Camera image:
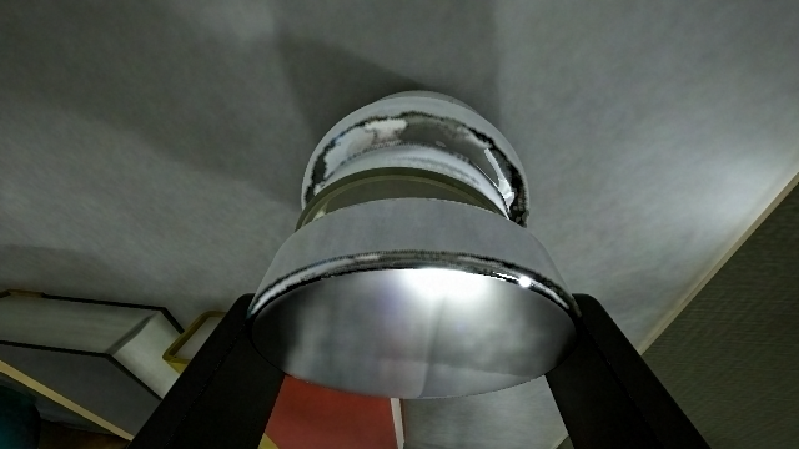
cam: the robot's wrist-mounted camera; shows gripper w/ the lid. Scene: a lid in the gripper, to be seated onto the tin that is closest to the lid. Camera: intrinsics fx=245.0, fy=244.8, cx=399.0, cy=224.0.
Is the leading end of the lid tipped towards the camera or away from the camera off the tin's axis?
Towards
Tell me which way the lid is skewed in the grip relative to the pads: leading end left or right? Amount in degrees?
1° left
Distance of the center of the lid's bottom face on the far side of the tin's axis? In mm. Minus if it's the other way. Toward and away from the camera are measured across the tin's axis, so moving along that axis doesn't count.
0.3
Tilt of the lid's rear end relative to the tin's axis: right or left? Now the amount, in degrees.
6° right
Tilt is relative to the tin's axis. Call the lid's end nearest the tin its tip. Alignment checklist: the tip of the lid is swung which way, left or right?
left
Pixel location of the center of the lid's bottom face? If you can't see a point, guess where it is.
[409, 304]
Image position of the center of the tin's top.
[401, 276]
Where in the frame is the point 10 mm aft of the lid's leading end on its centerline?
[410, 347]
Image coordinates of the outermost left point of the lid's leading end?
[276, 297]
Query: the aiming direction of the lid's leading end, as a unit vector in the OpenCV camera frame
[0.02, -0.67, 0.74]
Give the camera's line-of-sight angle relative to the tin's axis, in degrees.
46
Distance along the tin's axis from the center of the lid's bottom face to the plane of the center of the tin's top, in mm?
8.5 mm
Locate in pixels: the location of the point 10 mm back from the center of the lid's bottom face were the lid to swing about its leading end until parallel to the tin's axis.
[405, 343]
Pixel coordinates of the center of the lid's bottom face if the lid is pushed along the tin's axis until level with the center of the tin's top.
[412, 278]
